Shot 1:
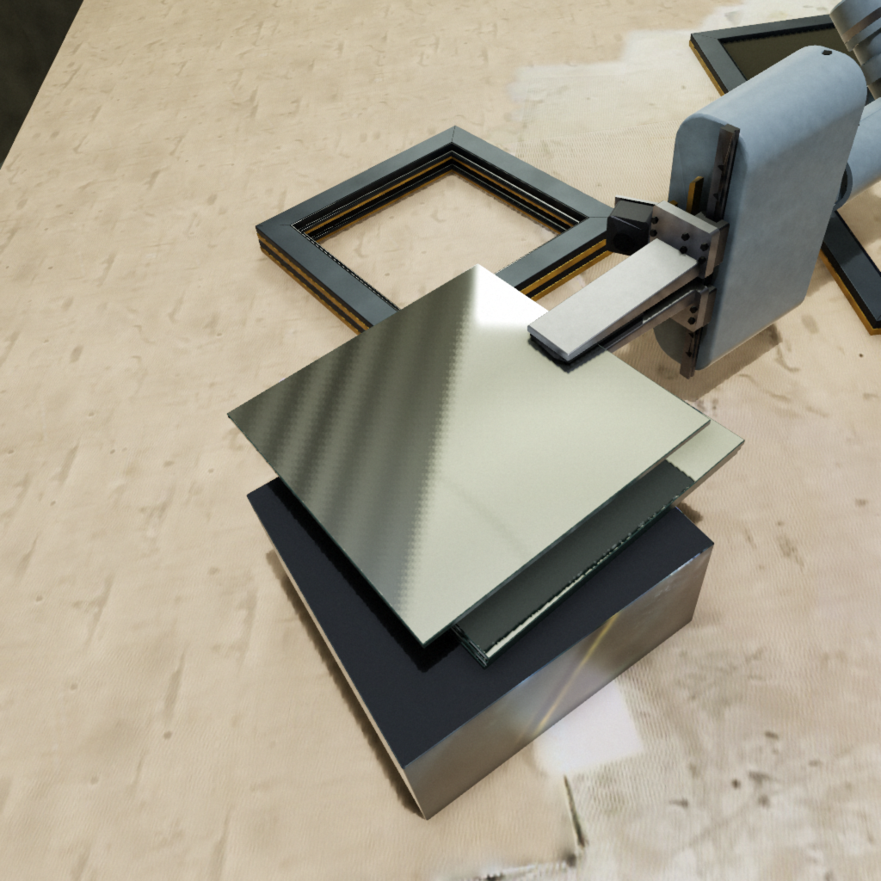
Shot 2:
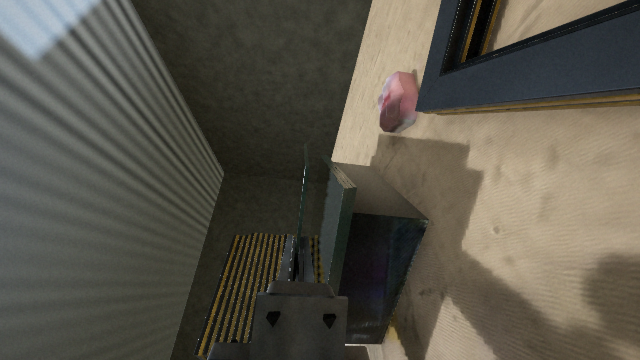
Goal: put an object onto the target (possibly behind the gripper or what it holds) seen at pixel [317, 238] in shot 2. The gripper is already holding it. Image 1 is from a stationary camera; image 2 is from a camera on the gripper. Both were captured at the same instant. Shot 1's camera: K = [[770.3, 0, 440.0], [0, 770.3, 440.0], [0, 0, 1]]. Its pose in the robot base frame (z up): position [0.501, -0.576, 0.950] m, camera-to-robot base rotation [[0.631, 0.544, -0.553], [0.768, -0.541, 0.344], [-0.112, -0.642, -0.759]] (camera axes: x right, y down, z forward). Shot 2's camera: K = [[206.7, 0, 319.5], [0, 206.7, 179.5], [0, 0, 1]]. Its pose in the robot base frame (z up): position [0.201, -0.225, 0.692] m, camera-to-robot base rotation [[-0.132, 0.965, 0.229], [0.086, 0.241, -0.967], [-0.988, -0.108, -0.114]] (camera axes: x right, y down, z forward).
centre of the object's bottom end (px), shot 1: [456, 420]
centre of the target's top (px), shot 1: [502, 439]
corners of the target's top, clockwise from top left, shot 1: [278, 438], [511, 289], [746, 439], [488, 660]
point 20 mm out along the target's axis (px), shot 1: [499, 411]
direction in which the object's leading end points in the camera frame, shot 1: [0.12, 0.64, 0.76]
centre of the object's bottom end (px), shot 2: [299, 221]
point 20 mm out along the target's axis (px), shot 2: [298, 237]
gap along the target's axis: 20.5 mm
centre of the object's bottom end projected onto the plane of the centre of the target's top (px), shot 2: [317, 222]
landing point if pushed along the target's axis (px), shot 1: [460, 448]
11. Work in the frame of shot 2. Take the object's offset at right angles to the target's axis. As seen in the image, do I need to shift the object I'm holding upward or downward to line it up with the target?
downward
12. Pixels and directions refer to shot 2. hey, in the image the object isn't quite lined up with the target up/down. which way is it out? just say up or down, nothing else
up
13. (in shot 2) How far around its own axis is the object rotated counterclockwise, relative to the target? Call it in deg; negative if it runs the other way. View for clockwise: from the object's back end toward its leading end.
-1
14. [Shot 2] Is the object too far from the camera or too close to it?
Too far from the camera, by 11.7 mm.
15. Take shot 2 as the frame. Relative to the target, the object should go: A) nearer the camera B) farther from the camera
A
